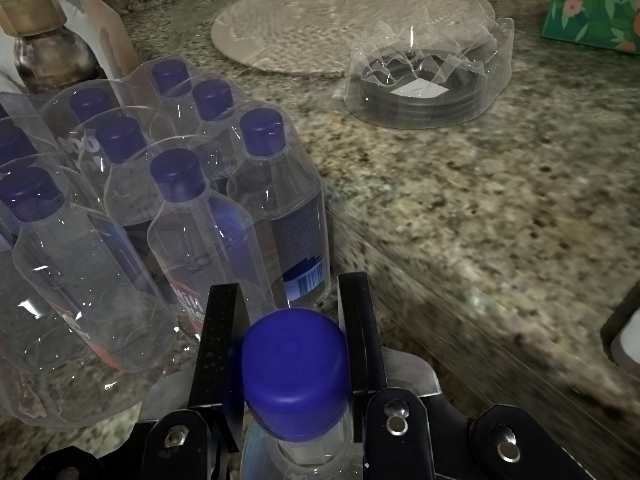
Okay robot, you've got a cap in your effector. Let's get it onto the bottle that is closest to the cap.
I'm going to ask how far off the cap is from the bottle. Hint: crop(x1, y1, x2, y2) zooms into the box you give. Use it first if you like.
crop(220, 300, 400, 480)
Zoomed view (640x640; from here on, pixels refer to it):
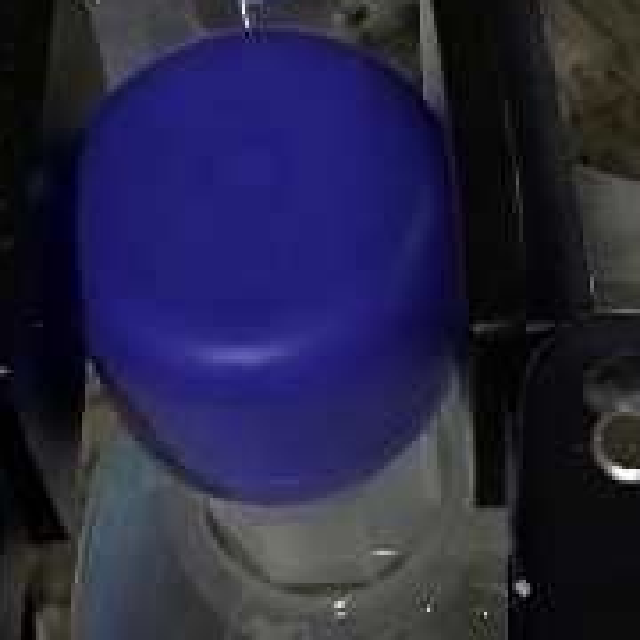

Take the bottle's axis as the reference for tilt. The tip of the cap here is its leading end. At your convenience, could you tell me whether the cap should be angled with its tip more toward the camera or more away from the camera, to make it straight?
Away

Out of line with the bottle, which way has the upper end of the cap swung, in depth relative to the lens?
Away from the lens

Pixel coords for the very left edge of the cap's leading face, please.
(100, 367)

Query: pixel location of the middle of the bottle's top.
(306, 389)

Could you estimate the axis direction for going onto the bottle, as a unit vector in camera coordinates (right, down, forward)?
[0.07, 0.69, 0.72]

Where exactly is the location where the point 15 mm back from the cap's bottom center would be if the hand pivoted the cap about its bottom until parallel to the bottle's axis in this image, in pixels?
(259, 225)

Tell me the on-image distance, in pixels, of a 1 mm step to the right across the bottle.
11.2

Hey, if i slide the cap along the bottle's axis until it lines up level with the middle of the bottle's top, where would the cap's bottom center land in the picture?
(305, 407)

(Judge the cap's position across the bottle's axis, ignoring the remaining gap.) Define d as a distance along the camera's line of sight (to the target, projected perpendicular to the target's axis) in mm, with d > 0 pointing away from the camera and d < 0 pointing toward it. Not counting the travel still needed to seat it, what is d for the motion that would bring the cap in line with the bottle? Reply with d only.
1.5

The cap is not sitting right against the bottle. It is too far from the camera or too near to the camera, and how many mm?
Too near to the camera, by 1.5 mm.

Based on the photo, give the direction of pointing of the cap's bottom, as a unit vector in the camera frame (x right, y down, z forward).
[0.08, 0.73, 0.68]

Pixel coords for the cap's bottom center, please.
(282, 314)

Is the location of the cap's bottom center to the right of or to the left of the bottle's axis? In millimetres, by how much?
0.5 mm left
